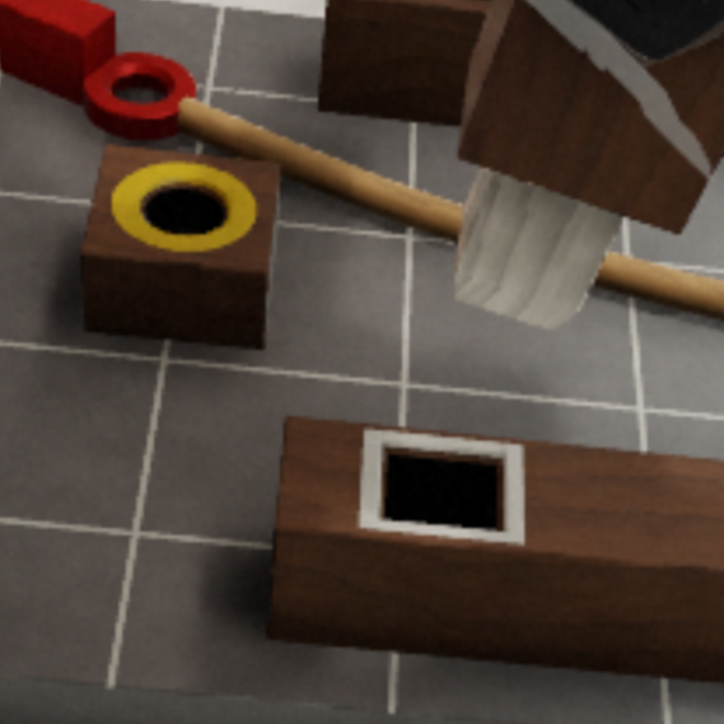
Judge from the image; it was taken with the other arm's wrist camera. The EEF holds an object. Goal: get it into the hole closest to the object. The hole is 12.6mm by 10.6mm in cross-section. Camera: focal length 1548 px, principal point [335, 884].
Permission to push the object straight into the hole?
Not yet. Tilt the object's rear end 10.7° left, pivoting on its leading end. Roll it 4.5° counterclockwise, as seen from its rear end. Shift the object 0.25 cm left and 0.29 cm farther from the camera. Then guide it straight in.
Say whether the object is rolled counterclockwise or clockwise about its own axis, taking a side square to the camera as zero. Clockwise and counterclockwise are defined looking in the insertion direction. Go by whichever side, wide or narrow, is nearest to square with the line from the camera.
Counterclockwise
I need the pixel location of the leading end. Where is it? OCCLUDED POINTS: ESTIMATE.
[506, 290]
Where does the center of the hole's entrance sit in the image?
[442, 485]
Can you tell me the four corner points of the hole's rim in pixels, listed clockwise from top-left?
[384, 443], [502, 456], [503, 528], [380, 516]
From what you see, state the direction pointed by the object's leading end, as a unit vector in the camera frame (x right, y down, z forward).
[-0.27, 0.50, 0.82]
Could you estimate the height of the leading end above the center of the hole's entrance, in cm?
2.77 cm
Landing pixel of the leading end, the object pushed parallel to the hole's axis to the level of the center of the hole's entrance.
[461, 507]
